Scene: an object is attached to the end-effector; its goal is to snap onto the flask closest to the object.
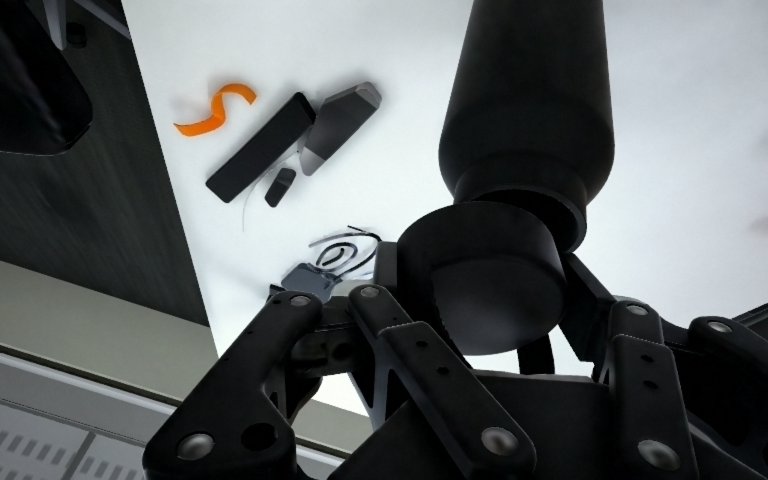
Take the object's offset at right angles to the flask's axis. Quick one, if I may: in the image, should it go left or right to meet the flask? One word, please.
right
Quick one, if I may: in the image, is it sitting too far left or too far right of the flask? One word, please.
left
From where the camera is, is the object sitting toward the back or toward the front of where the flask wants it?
front
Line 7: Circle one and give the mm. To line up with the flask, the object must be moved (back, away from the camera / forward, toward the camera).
Back, away from the camera, 2 mm
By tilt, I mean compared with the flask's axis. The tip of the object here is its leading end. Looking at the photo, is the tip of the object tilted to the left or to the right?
To the left.
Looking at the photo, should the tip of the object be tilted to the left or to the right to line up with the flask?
To the right.
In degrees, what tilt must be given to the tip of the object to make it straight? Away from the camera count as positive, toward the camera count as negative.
-7°
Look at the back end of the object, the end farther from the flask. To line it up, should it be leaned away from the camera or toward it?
Away
